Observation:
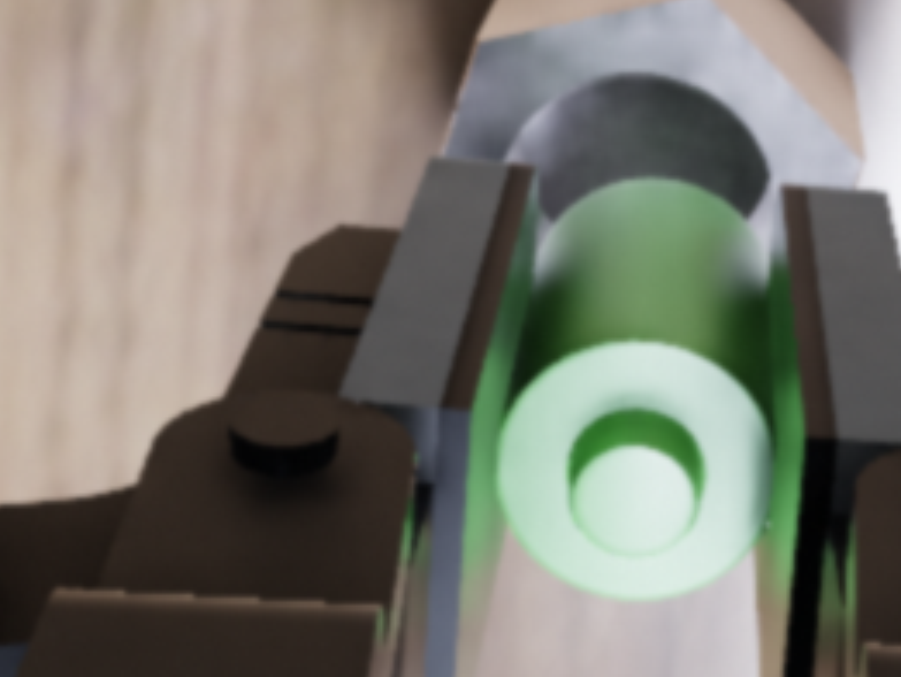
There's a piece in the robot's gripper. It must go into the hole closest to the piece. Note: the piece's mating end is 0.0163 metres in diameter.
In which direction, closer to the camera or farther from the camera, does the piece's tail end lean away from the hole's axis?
farther
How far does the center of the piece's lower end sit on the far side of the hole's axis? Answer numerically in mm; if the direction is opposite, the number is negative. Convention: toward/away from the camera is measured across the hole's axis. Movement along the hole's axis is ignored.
+4.1
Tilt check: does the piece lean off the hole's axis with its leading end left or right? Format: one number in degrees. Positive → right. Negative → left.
-1
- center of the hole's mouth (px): (636, 209)
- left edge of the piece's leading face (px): (533, 272)
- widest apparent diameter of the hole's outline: 280 px
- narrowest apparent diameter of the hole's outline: 268 px
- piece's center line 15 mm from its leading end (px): (643, 394)
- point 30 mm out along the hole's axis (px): (608, 366)
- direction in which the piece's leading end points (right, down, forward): [0.03, -0.22, 0.98]
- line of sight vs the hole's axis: 17°
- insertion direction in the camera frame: [0.03, -0.12, 0.99]
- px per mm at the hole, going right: 14.7
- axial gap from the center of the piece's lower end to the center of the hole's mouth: 3.9 mm
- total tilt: 6°
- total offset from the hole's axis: 4.6 mm
